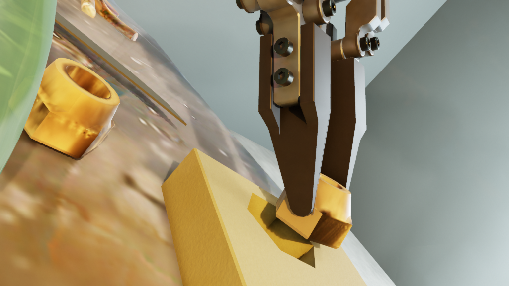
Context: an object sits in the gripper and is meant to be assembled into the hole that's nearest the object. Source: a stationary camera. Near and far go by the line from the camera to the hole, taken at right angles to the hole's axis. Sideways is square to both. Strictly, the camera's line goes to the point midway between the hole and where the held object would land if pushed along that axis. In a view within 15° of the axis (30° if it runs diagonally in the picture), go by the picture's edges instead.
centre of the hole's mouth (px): (282, 228)
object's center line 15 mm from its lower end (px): (326, 190)
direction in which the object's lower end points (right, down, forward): [-0.47, 0.87, 0.15]
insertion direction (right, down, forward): [-0.65, 0.73, 0.21]
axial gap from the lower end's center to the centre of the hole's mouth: 3.4 mm
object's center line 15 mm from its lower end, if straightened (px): (334, 196)
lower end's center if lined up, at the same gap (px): (289, 221)
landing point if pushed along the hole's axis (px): (298, 233)
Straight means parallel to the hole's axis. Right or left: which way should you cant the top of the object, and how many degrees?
Right, 13 degrees
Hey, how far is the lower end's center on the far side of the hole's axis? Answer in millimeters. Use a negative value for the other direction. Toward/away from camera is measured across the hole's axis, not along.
9.3
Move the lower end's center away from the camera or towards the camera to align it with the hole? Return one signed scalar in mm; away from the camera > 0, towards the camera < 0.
-9.3
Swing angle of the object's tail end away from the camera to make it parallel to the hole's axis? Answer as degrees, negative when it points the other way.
-1
